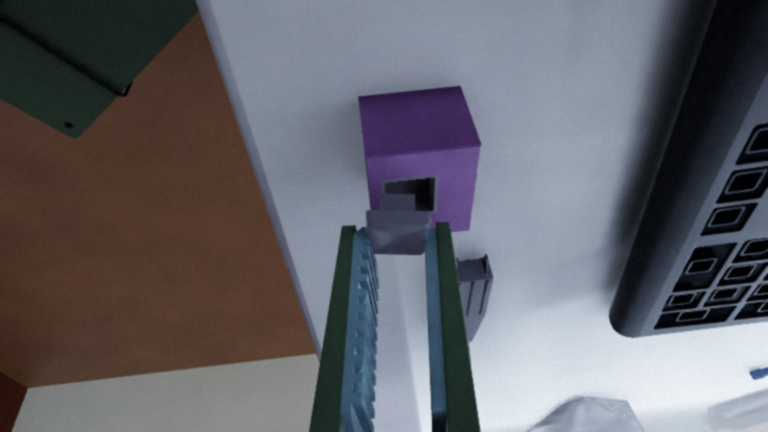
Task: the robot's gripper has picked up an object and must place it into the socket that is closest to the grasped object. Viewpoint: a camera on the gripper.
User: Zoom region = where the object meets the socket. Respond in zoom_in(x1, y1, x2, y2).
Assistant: zoom_in(330, 130, 480, 280)
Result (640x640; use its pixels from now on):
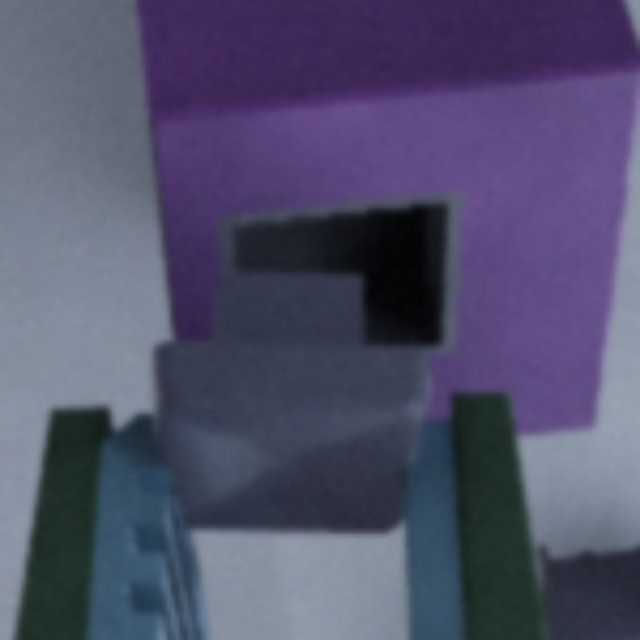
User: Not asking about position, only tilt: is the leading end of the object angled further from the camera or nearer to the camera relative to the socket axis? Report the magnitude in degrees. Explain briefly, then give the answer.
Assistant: If it were straight, the object would be seen about 48° from end-on
It's seen about 57° from end-on
Its tail end leans 57 - 48 = 9° further from the camera, so its leading end points nearer to the camera
Final answer: nearer, 9°
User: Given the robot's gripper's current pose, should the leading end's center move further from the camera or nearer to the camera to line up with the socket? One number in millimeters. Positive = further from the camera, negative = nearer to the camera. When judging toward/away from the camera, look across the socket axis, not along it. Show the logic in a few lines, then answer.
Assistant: Leading end at (286, 312), socket at (341, 287)
Gap along the axis ≈ 5.5 mm
Pushed straight in, it lands at (275, 248)
Its miss has a component of 50.1 px nearer to the camera
Scale that way ≈ 10.59 px/mm
Offset = 50.1 / 10.59 = 4.7 mm
Final answer: +4.7
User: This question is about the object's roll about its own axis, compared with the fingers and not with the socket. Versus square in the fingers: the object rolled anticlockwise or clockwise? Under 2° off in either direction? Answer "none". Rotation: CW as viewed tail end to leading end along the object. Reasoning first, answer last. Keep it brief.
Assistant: Across its leading end, its midline runs from (214, 311) to (357, 313)
Square in the fingers, that would run from (215, 315) to (357, 309)
So it's rolled about 7° clockwise
Final answer: clockwise
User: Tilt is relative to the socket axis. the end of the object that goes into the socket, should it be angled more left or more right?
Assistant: left
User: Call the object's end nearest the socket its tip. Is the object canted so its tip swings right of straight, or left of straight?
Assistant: Right
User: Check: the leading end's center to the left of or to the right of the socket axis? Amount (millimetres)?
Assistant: left, 3.7 mm
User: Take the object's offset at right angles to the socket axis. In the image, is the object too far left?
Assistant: Yes
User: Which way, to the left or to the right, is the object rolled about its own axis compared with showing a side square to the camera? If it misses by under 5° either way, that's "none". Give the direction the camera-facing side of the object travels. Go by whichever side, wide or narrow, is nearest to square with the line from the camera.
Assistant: none
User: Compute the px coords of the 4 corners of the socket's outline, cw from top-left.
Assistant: (233, 226), (448, 202), (442, 344), (243, 366)
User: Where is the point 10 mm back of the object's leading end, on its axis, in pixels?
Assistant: (287, 454)
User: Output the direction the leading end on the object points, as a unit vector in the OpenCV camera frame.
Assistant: [0.01, -0.86, 0.52]
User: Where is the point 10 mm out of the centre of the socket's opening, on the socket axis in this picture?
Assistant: (364, 405)
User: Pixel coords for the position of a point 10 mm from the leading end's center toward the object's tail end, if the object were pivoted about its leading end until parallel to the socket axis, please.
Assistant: (306, 438)
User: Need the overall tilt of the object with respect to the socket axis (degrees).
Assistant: 12°
